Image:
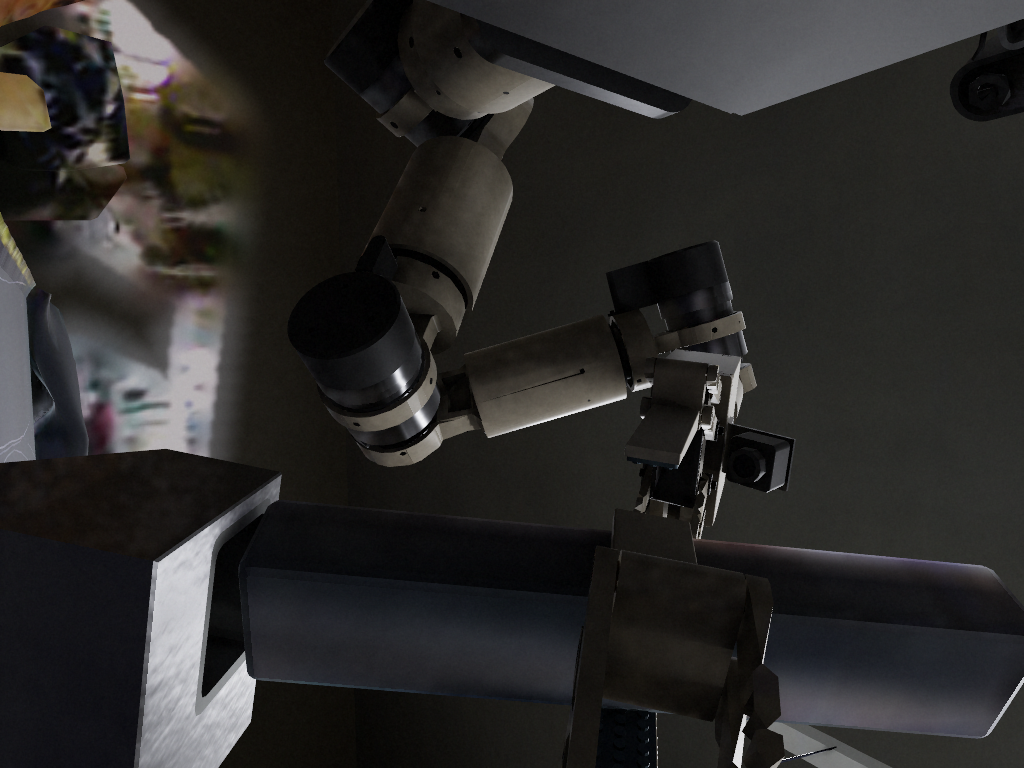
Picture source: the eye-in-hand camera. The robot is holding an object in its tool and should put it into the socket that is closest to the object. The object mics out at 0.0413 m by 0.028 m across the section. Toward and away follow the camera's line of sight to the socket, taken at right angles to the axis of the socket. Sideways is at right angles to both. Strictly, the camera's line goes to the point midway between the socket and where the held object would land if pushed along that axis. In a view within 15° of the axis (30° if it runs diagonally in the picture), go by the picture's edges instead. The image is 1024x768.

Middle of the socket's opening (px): (235, 601)
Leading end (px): (256, 587)
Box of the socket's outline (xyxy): [200, 509, 266, 703]
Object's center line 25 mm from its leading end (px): (350, 595)
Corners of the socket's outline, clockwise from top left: (217, 549), (266, 509), (250, 644), (200, 703)
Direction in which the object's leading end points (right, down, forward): [-0.99, -0.10, -0.05]
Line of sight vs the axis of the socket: 70°
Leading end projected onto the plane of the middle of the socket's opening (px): (238, 583)
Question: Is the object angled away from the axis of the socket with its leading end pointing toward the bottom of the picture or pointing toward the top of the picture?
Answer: Down
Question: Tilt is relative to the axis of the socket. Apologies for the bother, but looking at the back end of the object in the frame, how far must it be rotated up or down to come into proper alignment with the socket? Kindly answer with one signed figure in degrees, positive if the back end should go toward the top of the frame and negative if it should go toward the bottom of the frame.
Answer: -7°
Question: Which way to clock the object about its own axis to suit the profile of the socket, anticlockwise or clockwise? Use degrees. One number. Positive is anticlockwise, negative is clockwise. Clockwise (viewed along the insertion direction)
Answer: -18
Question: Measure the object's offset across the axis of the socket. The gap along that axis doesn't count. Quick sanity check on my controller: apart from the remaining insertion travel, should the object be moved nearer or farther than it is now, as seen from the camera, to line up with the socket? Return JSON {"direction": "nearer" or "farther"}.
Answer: {"direction": "farther"}
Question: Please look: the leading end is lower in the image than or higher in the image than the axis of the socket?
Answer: Higher
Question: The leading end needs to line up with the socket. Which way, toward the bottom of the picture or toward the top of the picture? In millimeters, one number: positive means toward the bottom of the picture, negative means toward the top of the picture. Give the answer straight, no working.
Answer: 4.4
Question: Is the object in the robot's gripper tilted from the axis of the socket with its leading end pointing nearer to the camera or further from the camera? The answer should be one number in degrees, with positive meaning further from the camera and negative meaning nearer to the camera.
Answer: -4
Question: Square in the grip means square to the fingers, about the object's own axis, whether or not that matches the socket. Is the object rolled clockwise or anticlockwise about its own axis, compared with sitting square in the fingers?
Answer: Anticlockwise
